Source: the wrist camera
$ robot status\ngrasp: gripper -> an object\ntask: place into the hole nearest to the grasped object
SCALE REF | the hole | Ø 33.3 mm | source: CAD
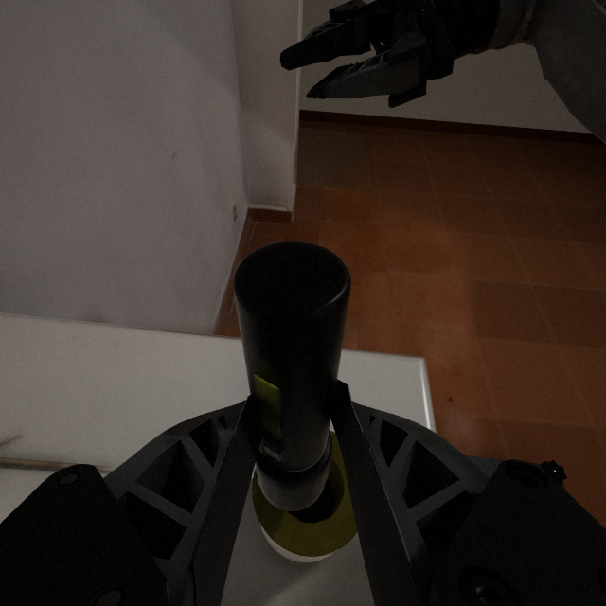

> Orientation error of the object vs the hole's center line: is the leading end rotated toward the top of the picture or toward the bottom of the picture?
down
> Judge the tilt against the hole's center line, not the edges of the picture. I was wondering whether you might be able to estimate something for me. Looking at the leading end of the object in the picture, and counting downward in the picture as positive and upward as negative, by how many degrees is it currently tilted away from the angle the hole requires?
+7°
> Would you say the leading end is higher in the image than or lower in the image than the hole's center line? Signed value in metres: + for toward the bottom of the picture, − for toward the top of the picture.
0.0001
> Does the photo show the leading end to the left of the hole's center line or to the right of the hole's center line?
left
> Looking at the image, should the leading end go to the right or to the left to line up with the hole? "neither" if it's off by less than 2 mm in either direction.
right
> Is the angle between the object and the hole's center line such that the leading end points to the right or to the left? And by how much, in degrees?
1° right
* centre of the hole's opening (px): (311, 484)
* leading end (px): (292, 474)
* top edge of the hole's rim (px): (310, 449)
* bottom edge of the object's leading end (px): (291, 512)
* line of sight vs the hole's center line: 12°
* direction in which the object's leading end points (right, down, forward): [-0.02, 0.71, 0.70]
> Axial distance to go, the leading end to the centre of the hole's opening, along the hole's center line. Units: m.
Unclear when looking along the axis: about 0.0110 to 0.0320 m. A side view would help.
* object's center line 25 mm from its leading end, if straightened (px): (294, 459)
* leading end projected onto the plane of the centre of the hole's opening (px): (291, 484)
